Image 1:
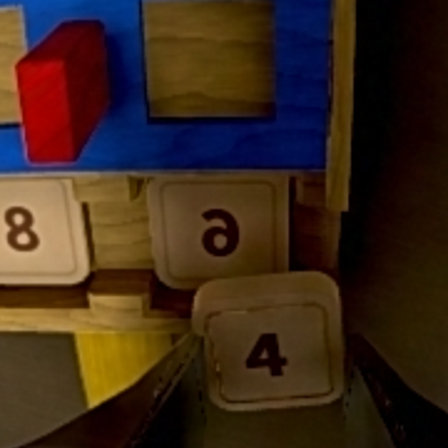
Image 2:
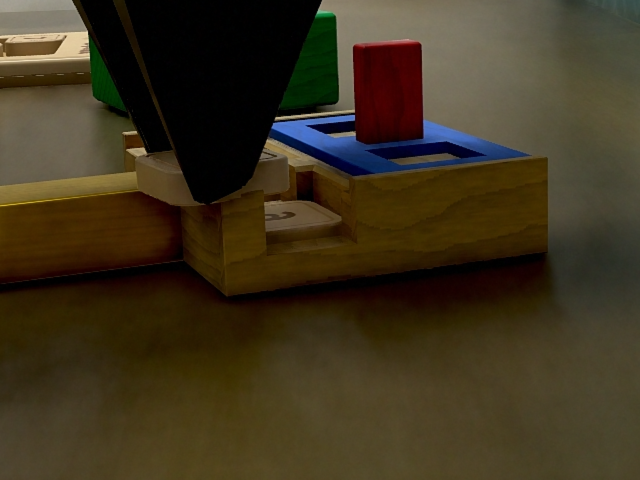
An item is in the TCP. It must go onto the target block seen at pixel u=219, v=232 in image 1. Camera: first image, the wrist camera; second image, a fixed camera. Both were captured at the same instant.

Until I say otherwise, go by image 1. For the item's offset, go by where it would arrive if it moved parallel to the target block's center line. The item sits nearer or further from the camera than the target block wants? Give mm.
Further, 16 mm.
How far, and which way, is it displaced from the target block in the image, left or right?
12 mm right
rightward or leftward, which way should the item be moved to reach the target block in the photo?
leftward
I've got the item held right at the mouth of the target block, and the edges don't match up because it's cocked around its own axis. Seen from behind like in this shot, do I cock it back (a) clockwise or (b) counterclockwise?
a
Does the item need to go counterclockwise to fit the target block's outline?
No
